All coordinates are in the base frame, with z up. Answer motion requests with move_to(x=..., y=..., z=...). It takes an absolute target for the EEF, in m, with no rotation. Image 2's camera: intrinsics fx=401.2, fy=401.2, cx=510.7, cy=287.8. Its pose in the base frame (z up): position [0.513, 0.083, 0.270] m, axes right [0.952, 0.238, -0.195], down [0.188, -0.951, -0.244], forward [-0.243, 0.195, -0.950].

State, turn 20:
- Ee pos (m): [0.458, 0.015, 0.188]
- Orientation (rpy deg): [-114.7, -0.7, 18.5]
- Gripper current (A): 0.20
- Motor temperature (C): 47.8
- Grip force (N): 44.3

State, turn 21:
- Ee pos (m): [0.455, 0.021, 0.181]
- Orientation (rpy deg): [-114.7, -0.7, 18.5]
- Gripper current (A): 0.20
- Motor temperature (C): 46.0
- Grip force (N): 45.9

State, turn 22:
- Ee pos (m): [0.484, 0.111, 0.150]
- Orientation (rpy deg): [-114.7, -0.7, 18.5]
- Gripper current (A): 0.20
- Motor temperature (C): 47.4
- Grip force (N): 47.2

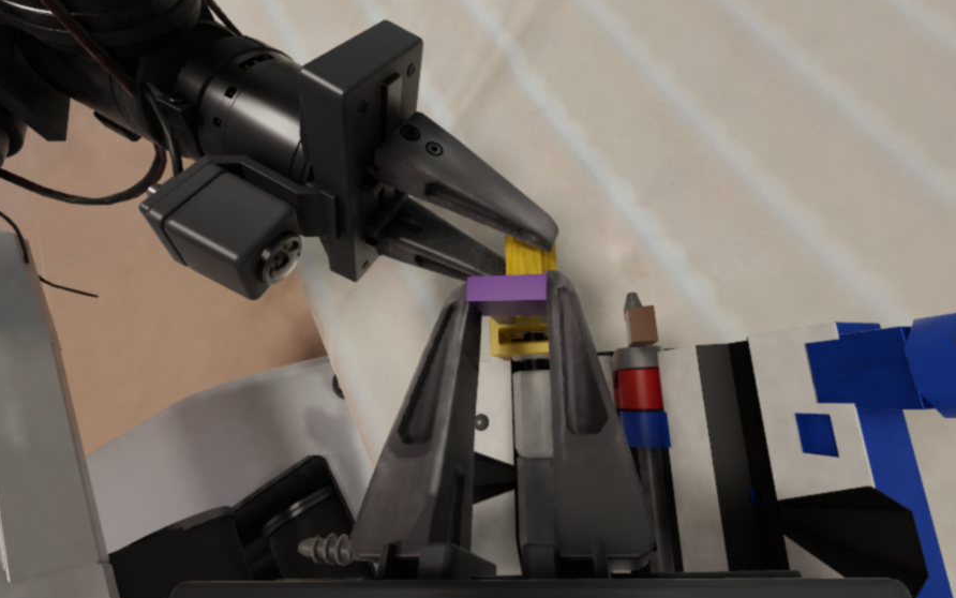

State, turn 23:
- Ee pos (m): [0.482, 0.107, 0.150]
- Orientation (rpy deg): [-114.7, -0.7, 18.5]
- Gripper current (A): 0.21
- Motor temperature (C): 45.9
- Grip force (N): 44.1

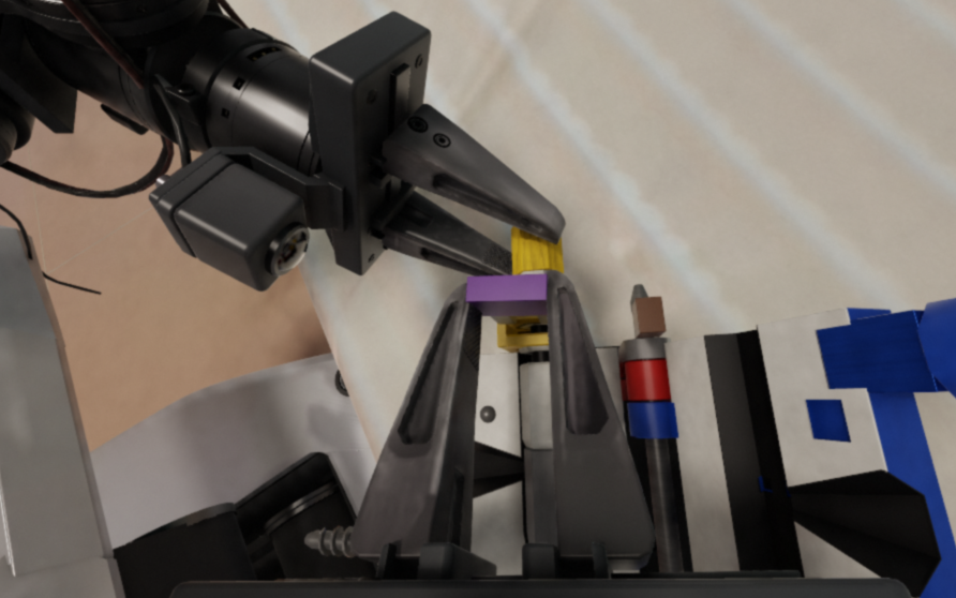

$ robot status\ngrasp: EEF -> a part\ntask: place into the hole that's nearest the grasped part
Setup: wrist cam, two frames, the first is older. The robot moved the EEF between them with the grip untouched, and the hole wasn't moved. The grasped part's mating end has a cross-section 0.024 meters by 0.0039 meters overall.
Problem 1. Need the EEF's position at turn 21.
[0.455, 0.021, 0.181]

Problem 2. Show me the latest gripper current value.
0.21 A

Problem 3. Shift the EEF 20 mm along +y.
move_to(x=0.482, y=0.127, z=0.150)
